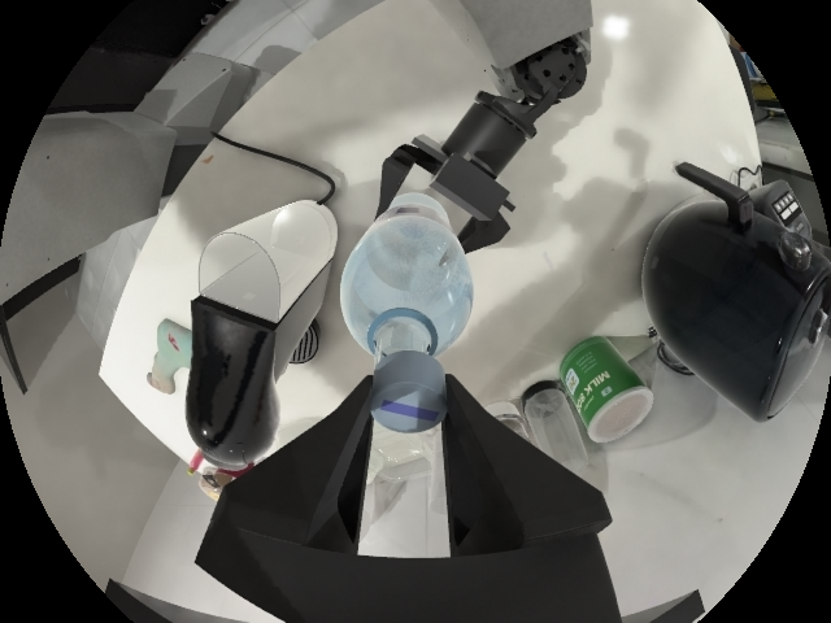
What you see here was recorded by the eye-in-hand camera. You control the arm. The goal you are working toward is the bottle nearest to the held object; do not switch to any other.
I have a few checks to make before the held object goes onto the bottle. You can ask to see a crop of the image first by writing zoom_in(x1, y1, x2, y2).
zoom_in(360, 310, 490, 440)
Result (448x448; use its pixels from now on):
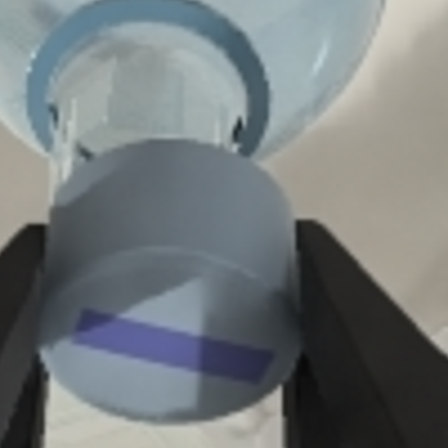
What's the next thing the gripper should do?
Move the held object 4 mm left and 1 mm to the near side. Then push it straight on.
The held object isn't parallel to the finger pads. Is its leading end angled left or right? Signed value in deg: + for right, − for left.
0
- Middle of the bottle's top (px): (138, 194)
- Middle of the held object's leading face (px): (171, 236)
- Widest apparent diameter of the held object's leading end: 248 px
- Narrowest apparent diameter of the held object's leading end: 180 px
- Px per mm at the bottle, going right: 8.5
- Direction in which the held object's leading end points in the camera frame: [0.00, -0.49, 0.87]
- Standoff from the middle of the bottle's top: 5 mm
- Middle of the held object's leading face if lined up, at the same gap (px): (136, 225)
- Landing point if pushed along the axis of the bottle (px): (172, 206)
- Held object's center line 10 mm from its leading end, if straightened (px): (168, 298)
